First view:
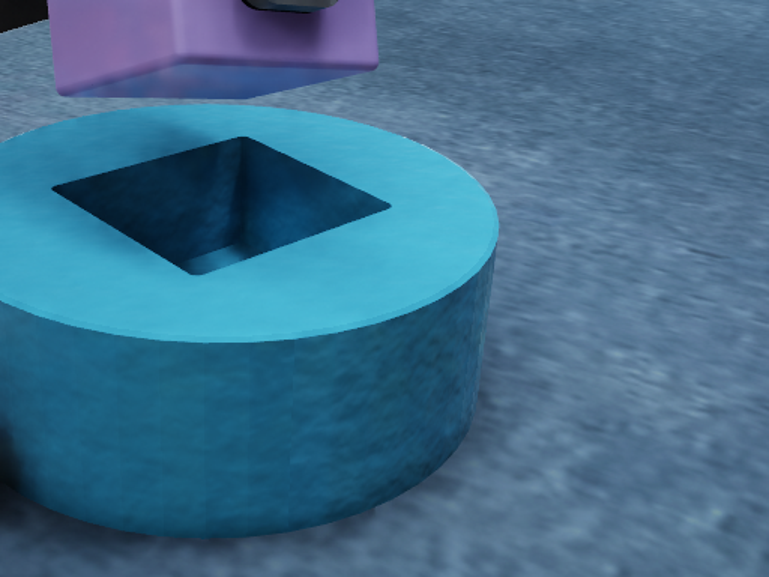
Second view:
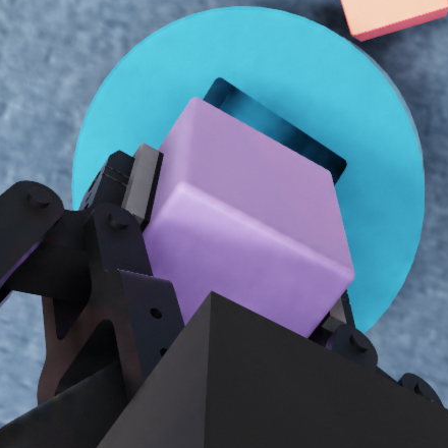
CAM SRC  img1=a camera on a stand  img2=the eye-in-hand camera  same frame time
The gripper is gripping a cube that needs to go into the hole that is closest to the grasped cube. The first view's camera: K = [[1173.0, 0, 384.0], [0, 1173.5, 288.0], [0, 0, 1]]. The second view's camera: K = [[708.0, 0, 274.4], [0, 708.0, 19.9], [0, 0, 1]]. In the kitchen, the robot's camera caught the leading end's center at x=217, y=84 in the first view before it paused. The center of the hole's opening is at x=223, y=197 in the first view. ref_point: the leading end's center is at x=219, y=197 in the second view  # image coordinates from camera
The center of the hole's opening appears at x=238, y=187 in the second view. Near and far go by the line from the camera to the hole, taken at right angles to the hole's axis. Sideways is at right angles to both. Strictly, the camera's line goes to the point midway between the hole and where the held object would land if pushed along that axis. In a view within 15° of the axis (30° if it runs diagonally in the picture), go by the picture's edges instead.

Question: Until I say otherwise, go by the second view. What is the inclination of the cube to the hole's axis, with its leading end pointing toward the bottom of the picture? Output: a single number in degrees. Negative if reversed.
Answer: -26
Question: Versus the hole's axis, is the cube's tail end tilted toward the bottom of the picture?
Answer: yes
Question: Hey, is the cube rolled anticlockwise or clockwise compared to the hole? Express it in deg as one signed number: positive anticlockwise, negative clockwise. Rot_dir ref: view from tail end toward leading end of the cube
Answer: -2
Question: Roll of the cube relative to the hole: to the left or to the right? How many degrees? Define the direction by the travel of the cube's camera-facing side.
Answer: 2° right
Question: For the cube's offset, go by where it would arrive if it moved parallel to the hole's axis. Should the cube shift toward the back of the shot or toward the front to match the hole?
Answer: Toward the back
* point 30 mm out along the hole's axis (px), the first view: x=223, y=70
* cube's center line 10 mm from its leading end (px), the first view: x=213, y=38
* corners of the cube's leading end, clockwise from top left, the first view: x=53, y=98, x=179, y=62, x=382, y=70, x=247, y=100
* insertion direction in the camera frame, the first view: [-0.07, 0.88, 0.47]
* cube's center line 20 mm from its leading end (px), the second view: x=217, y=235
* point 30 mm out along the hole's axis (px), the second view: x=214, y=201
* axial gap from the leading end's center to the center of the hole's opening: 27.1 mm
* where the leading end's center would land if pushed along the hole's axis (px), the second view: x=241, y=184
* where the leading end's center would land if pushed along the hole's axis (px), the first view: x=217, y=197
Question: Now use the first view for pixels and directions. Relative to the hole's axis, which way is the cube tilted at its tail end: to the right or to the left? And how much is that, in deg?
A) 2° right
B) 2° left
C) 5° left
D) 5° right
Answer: C
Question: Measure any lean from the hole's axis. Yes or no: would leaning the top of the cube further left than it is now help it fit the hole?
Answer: no
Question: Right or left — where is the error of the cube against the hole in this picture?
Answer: Left
